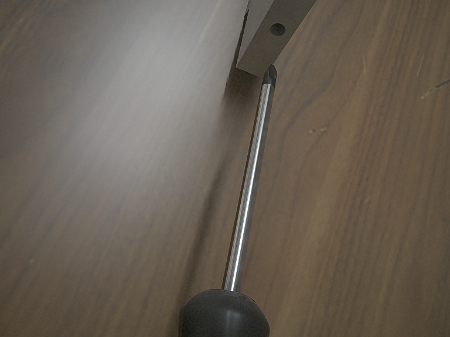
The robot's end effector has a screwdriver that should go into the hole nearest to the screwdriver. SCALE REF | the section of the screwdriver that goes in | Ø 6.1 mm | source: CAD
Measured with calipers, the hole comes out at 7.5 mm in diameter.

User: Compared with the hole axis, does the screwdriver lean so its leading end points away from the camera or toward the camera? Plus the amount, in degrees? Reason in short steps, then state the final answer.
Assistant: Leading end at x=272, y=65
50 mm back along its center line: x=254, y=158
If it were straight, that would be at x=256, y=159
The difference has a component of 0.6 px toward the camera
At about 1.41 px/mm, that's 0.6 / 1.41 = 0.4 mm
Its rear end leans asin(0.4 / 50) = 0° that way
Answer: 0°
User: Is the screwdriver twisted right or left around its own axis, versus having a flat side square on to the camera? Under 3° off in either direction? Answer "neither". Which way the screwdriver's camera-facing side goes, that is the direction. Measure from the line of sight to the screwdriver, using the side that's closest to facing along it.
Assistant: Right
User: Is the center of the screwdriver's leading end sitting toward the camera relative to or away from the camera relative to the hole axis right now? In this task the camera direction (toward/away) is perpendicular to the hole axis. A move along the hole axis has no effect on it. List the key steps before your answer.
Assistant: Leading end at x=272, y=65, hole at x=277, y=29
Gap along the axis ≈ 26.3 mm
Pushed straight in, it lands at x=278, y=25
Its miss has a component of 4.1 px toward the camera
Scale that way ≈ 1.71 px/mm
Offset = 4.1 / 1.71 = 2.4 mm
Answer: Toward
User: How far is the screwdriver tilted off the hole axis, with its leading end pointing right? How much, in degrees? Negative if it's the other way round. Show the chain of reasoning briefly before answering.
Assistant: Leading end at x=272, y=65
50 mm back along its center line: x=254, y=158
If it were straight, that would be at x=256, y=159
The difference has a component of 1.9 px left
At about 2.64 px/mm, that's 1.9 / 2.64 = 0.7 mm
Its rear end leans asin(0.7 / 50) = 1° that way, so its leading end points right
Answer: 1
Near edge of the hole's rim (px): x=278, y=23
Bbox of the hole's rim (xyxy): [270, 23, 285, 35]
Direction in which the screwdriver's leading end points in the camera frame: [0.19, -0.84, 0.51]
